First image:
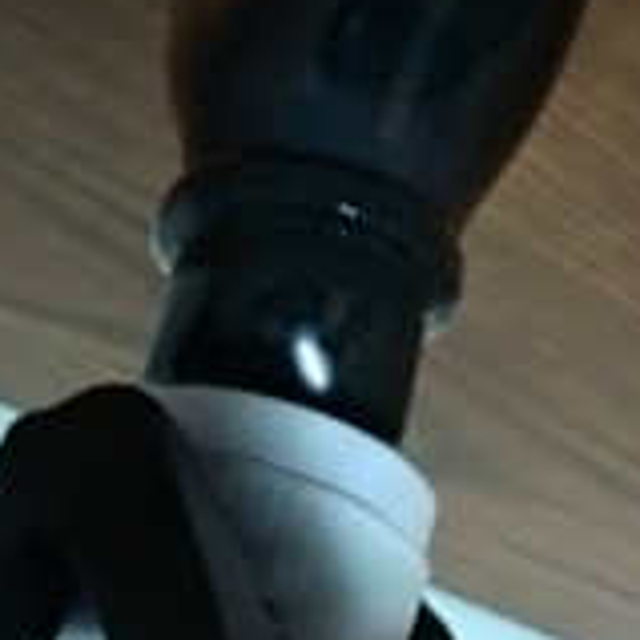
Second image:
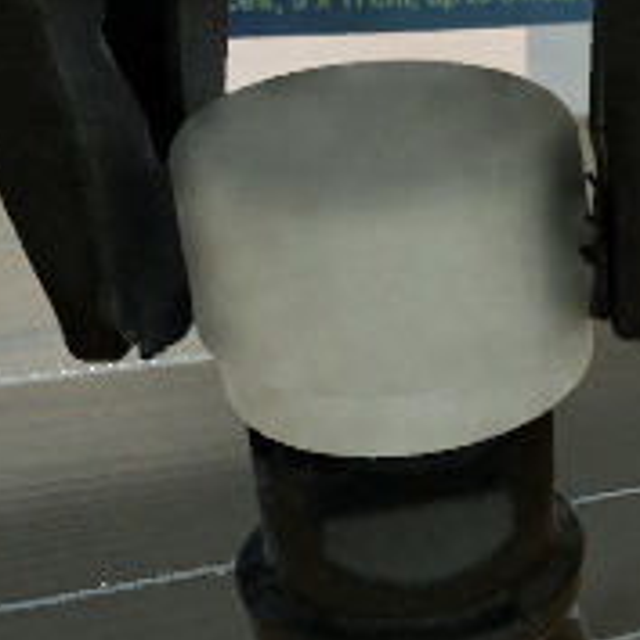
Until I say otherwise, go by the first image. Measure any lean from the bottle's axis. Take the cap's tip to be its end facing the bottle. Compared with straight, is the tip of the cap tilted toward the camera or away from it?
The tip is tilted 1.6° away from the camera.
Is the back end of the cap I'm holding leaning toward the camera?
Yes.
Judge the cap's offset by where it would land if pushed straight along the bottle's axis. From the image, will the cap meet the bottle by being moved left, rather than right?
Yes
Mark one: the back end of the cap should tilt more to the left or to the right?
right
